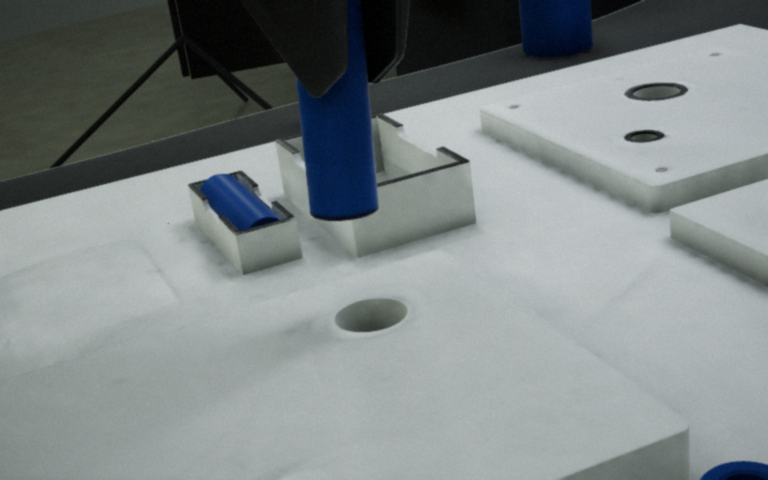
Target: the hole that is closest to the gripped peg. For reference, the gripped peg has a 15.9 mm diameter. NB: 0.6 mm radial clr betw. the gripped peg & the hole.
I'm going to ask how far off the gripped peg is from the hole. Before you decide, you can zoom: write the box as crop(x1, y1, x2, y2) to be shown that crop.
crop(180, 30, 520, 370)
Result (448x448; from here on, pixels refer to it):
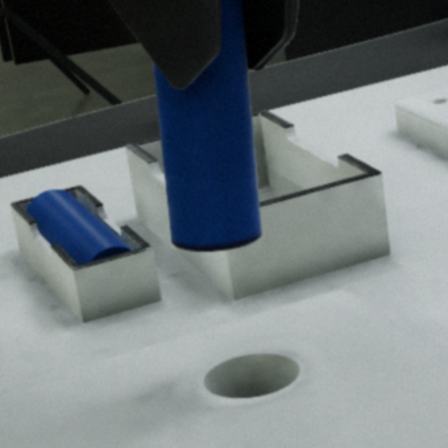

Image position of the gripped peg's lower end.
[217, 240]

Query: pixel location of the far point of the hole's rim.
[248, 354]

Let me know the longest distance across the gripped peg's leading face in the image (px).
91 px

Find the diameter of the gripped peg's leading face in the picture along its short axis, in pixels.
23 px

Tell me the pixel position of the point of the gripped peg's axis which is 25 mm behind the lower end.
[203, 98]

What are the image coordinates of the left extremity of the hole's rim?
[203, 382]

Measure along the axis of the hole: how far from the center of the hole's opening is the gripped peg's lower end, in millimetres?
25 mm

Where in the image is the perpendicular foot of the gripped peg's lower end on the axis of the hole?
[232, 245]

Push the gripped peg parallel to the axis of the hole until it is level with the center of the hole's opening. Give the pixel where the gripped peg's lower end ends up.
[236, 368]

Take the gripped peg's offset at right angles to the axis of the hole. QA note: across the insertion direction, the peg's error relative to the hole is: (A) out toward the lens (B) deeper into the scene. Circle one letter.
B

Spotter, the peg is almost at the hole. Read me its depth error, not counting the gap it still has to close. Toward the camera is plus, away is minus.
-3 mm

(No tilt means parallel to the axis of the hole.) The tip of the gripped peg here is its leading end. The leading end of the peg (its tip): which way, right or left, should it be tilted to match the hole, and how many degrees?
Right, 3°

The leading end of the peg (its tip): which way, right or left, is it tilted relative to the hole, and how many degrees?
Left, 3°

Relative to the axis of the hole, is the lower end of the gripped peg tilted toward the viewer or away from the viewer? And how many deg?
toward, 6°

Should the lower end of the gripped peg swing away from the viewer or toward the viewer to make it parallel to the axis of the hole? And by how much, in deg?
away, 6°
